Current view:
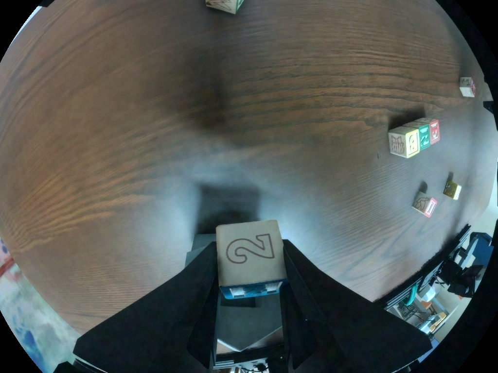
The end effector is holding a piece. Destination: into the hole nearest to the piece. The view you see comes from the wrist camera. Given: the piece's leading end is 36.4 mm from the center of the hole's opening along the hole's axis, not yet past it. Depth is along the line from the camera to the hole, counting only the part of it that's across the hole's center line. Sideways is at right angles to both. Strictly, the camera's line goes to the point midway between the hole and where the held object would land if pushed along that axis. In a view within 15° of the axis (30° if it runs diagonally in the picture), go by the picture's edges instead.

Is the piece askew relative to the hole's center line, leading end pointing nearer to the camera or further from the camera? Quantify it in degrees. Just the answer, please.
further, 10.2°
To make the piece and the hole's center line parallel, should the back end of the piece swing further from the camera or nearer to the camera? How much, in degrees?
further, 10.2°
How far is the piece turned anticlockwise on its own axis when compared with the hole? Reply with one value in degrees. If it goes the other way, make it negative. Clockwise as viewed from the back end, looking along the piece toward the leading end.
+6.2
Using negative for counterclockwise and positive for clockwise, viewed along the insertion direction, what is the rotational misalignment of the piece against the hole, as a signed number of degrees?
-6.2°
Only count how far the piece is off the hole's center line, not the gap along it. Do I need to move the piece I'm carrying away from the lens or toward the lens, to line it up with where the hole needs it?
I need to move it away from the lens.
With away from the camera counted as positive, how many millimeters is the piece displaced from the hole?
-2.5 mm
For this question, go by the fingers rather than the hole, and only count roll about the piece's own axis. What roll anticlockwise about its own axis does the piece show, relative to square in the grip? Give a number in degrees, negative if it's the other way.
+6.5
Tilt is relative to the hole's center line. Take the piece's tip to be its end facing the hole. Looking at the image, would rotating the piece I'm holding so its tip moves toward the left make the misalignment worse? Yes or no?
No
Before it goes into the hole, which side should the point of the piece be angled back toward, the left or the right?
It should be angled back toward the left.
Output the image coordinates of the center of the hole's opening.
(240, 286)
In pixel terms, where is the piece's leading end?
(250, 271)
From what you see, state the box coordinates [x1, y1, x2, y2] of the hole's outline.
[217, 266, 262, 307]
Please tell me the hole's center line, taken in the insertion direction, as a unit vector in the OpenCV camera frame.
[-0.22, 0.73, 0.65]
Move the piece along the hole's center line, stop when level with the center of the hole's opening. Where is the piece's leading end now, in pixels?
(239, 289)
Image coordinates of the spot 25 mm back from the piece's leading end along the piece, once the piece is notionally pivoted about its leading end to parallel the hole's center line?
(262, 251)
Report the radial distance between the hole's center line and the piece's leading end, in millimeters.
2.6 mm
